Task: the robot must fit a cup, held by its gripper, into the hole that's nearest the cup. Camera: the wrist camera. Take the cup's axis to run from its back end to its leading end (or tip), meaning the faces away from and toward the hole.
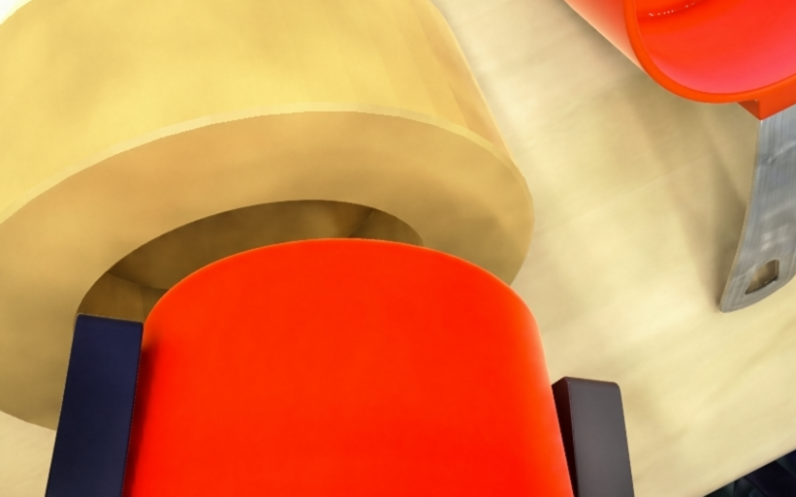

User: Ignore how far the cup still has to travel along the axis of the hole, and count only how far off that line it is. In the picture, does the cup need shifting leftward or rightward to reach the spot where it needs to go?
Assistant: It needs shifting leftward.

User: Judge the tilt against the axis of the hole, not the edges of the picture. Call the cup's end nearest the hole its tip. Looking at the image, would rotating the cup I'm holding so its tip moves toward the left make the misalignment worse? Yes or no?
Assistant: No

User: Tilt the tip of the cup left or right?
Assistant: Left

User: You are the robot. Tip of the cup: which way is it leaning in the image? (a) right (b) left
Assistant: a

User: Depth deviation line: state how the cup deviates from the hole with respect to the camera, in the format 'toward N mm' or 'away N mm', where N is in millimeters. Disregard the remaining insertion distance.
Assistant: toward 10.0 mm

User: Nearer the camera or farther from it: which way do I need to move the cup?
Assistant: Farther from it.

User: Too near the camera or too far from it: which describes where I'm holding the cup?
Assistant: Too near the camera.

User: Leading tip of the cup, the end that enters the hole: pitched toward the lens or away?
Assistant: Away

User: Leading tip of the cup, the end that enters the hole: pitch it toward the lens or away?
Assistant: Toward the lens
